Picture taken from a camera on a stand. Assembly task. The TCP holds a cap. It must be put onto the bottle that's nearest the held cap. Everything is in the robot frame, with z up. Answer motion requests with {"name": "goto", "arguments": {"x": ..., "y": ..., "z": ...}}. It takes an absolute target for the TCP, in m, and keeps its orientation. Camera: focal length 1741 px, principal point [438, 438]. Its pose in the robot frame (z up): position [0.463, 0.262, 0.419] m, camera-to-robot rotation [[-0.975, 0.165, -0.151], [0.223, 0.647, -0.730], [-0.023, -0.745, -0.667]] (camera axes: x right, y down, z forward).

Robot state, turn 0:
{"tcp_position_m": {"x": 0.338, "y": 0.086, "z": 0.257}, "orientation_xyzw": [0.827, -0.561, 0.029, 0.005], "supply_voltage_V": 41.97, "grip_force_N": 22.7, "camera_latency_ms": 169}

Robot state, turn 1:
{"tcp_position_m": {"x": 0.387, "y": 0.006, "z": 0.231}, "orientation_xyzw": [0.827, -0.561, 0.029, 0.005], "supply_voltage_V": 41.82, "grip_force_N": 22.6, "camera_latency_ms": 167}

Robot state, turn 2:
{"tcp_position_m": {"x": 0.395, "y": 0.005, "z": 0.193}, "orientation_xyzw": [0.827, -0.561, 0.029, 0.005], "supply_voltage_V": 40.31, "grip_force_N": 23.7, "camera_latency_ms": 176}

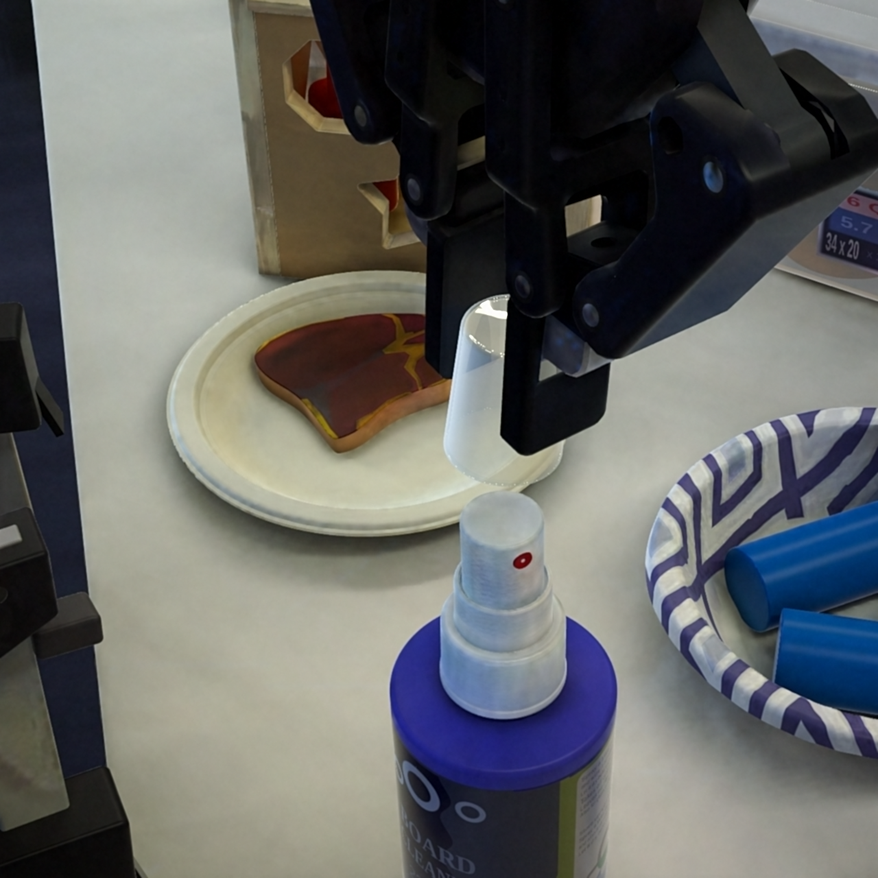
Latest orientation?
[0.827, -0.561, 0.029, 0.005]
